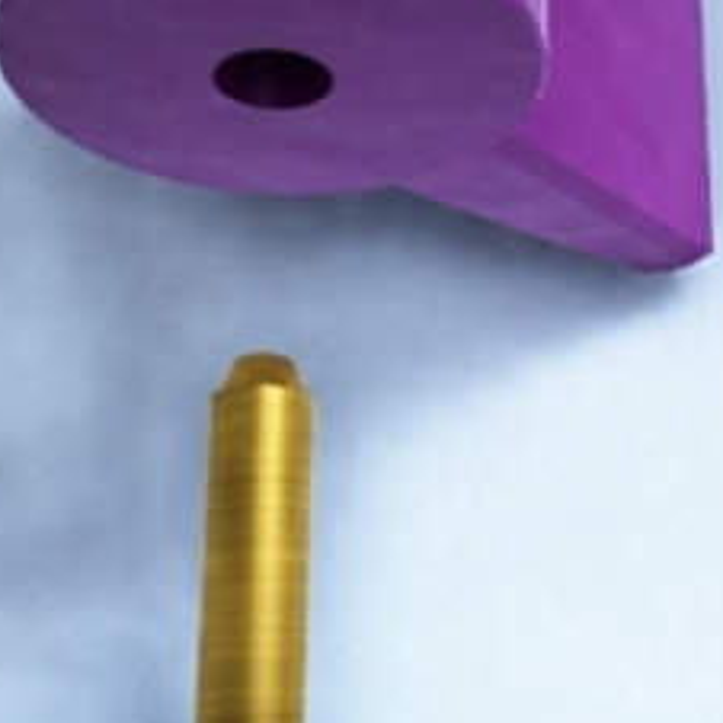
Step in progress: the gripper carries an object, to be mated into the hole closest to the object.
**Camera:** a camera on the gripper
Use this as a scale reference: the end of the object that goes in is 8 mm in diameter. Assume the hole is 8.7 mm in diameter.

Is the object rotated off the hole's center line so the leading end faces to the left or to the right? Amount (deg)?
right, 1°
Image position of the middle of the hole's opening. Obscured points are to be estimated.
[273, 80]
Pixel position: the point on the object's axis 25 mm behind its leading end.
[251, 686]
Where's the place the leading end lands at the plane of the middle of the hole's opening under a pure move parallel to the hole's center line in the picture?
[270, 155]
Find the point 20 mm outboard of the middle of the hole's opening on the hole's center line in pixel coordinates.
[265, 343]
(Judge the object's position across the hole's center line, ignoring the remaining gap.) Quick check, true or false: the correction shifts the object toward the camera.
True
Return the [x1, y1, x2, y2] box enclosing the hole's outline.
[212, 48, 333, 109]
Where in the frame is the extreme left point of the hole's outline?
[212, 76]
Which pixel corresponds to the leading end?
[264, 361]
